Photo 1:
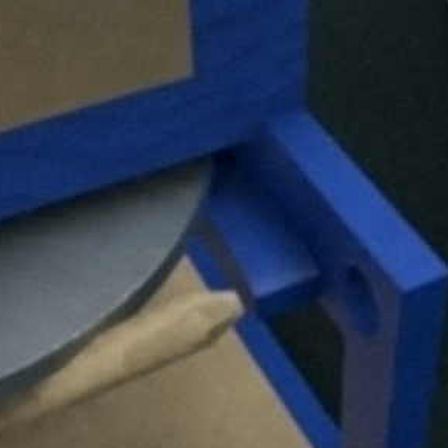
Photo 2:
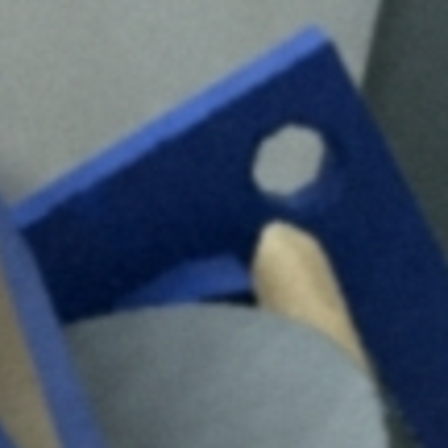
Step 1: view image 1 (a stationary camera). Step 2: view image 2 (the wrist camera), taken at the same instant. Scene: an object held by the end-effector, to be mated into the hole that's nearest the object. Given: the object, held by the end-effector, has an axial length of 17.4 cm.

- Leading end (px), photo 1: (240, 302)
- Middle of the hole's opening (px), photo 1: (358, 298)
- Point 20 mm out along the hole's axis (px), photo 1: (234, 348)
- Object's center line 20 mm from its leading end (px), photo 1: (114, 357)
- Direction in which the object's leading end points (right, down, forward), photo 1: [0.90, -0.40, 0.19]
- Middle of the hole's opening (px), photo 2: (296, 169)
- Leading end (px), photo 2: (277, 234)
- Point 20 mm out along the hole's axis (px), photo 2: (342, 225)
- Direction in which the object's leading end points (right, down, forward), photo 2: [-0.25, -0.69, 0.68]
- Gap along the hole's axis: 15.9 mm
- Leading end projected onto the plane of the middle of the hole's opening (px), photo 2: (244, 189)
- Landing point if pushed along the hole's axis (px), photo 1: (336, 265)

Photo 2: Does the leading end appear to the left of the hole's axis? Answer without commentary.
Yes

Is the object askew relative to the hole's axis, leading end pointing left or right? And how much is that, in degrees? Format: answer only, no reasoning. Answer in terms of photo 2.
Right, 1°

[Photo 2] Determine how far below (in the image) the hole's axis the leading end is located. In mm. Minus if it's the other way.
1.9

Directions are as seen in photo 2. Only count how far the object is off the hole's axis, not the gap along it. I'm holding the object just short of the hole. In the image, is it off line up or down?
down

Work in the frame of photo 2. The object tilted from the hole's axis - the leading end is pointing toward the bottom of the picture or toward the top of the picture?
Up

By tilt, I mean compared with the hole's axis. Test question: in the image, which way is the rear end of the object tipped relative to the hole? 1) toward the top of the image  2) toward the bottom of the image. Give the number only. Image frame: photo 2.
2
